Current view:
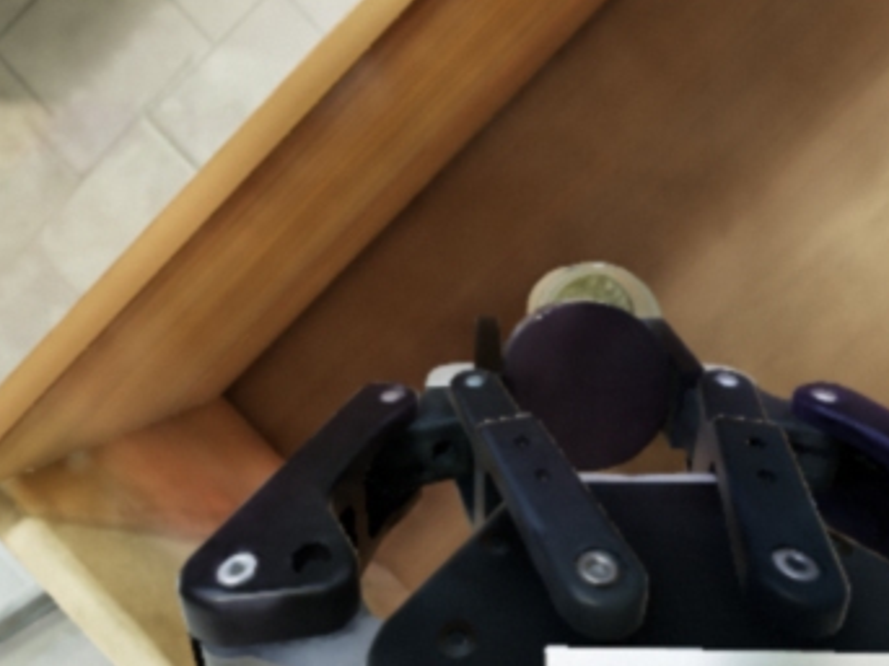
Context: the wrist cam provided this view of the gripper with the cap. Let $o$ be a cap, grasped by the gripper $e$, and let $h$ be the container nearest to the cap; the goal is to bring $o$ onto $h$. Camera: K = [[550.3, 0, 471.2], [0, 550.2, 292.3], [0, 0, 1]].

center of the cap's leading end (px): x=577, y=378
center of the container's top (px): x=599, y=327
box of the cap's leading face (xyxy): [496, 297, 658, 457]
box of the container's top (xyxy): [538, 265, 662, 387]
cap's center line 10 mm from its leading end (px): x=584, y=386
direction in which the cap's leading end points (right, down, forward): [0.01, -0.05, 1.00]
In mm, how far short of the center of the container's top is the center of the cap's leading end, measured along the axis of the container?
Can't tell exactly when looking along the axis: roughly 10 to 29 mm. A look from the side would settle it.
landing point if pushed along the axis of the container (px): x=569, y=364
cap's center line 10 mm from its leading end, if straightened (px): x=581, y=385
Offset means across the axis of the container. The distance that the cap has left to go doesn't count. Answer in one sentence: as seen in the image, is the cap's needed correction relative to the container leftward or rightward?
Its needed correction is rightward.
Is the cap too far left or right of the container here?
left
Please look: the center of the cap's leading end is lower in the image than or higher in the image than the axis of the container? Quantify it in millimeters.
12 mm lower
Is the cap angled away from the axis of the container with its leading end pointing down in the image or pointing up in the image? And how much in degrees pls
2° up
